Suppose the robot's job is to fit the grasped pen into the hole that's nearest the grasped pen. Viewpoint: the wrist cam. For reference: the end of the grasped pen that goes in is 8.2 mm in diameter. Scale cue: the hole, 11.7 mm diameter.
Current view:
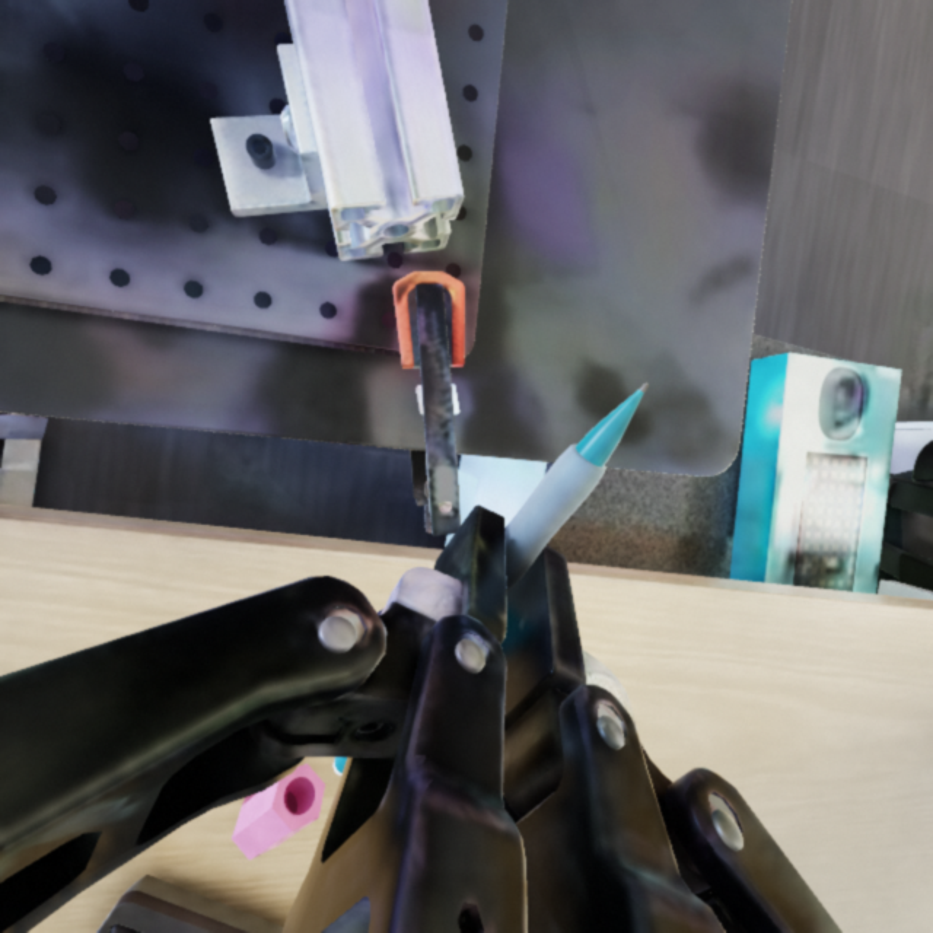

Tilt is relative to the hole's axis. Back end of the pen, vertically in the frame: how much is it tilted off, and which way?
4°, up
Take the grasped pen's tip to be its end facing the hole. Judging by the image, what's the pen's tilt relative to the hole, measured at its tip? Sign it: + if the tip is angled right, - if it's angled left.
7°
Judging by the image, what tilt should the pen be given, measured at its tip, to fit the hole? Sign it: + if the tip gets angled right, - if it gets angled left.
-7°
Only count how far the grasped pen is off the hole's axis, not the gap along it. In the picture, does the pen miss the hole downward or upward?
It misses downward in the picture.
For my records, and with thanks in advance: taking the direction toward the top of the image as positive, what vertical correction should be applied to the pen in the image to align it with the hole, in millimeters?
+1.5 mm
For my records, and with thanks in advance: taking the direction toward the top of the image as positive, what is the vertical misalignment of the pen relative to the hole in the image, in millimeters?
-1.5 mm
